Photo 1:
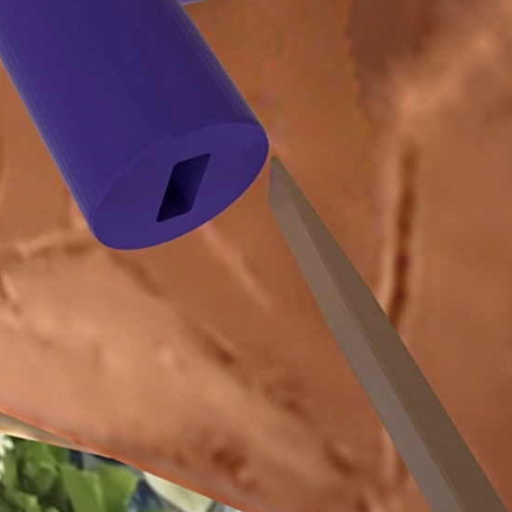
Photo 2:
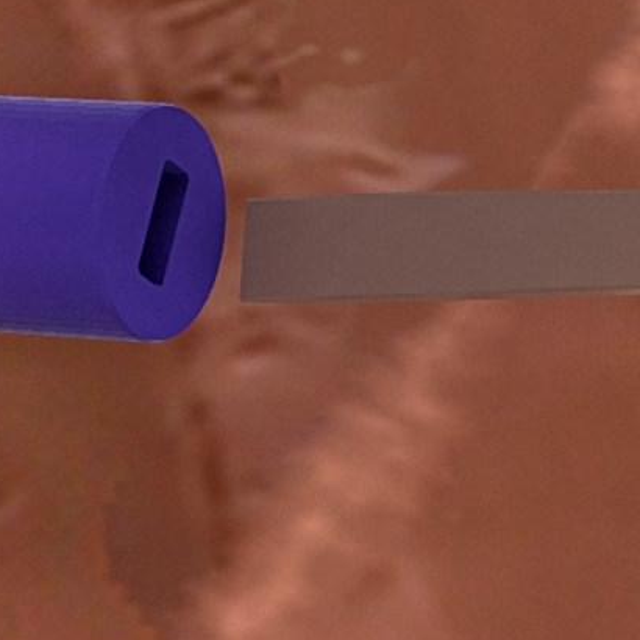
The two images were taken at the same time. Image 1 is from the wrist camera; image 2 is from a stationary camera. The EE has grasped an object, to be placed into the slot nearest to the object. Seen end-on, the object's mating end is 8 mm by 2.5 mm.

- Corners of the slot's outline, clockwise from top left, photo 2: [166, 156], [190, 175], [161, 289], [136, 271]
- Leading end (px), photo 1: [272, 180]
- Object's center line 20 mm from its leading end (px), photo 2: [470, 245]
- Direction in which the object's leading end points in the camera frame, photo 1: [-0.39, -0.67, 0.63]
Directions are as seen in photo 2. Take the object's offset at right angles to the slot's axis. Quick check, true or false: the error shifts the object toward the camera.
False
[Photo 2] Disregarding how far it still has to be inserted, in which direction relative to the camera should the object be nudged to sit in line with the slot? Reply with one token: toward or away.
toward
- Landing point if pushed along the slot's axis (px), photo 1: [257, 158]
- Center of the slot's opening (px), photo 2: [163, 223]
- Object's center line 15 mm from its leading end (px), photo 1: [354, 319]
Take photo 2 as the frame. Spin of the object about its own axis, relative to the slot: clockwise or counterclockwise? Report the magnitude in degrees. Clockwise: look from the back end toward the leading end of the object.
13° counterclockwise
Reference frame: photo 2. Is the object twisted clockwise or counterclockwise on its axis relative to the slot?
Counterclockwise
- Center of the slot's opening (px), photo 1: [182, 188]
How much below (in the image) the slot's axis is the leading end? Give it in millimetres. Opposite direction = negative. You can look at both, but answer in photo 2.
1.7
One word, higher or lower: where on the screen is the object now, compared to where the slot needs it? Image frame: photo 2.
lower
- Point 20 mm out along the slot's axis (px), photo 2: [395, 236]
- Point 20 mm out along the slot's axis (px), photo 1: [298, 381]
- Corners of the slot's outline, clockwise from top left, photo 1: [174, 163], [212, 151], [190, 211], [154, 223]
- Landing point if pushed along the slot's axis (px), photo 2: [215, 248]
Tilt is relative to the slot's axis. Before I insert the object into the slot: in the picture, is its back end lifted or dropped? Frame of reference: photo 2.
Lifted
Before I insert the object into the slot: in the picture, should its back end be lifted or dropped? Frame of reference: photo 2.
Dropped
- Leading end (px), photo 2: [245, 250]
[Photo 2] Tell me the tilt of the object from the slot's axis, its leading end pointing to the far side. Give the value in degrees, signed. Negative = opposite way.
3
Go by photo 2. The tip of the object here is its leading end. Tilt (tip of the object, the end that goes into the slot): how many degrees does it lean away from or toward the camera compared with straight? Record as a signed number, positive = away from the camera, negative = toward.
3°
